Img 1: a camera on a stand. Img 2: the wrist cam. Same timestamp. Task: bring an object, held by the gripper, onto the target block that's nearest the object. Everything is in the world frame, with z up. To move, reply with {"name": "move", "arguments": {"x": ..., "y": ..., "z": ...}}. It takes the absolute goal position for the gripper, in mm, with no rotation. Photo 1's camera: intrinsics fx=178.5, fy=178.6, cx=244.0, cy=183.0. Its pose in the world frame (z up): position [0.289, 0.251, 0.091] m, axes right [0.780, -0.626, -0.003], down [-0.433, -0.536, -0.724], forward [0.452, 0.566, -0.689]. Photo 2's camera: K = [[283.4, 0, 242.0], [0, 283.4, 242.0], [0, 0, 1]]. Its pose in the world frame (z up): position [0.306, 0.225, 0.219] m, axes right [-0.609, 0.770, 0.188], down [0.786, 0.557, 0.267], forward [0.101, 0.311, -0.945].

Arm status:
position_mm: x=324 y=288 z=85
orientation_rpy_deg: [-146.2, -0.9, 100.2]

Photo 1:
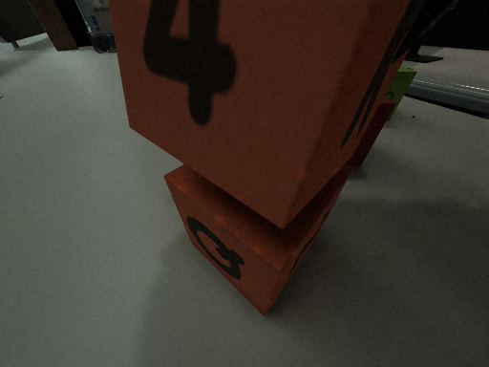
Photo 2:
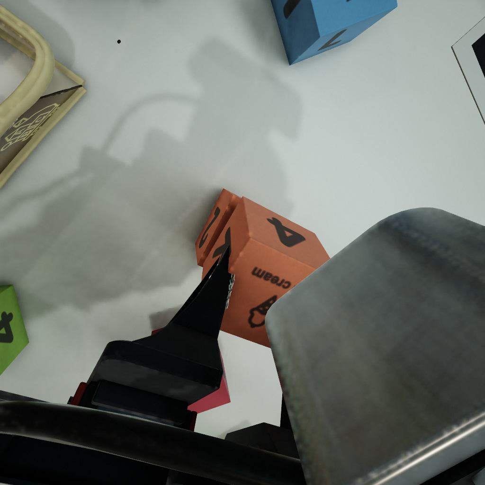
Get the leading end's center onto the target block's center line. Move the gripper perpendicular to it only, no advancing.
{"name": "move", "arguments": {"x": 328, "y": 287, "z": 85}}
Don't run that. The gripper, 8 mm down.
{"name": "move", "arguments": {"x": 324, "y": 288, "z": 77}}
